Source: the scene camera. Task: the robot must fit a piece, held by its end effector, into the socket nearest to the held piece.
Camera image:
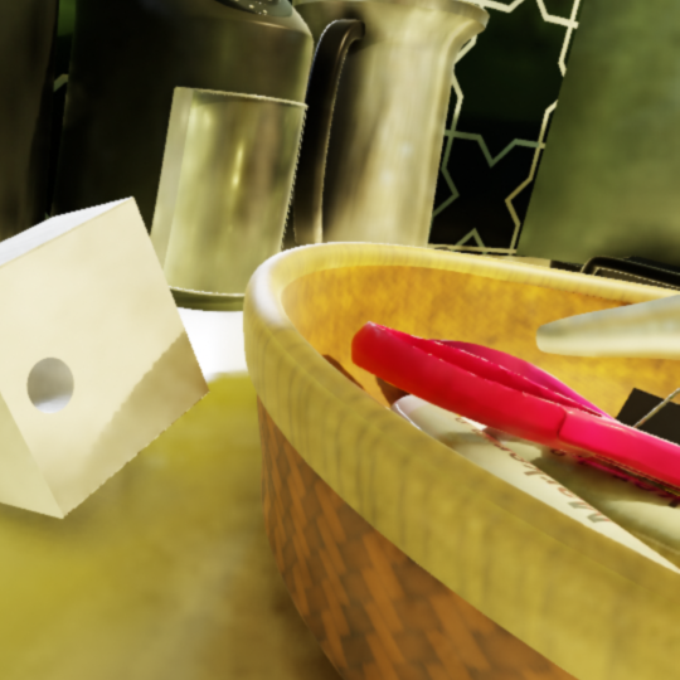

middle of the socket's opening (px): (51,385)
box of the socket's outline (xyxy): [26, 357, 74, 413]
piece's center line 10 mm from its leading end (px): (644,330)

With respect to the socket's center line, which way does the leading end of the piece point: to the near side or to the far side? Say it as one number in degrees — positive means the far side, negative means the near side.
1

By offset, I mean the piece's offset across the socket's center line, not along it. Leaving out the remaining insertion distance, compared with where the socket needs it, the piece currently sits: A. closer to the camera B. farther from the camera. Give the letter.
A
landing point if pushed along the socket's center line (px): (48,349)
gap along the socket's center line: 95 mm
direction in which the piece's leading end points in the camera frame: [-0.69, 0.07, 0.72]
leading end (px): (540,338)

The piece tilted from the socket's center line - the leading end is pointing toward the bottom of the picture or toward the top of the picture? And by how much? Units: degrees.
down, 3°
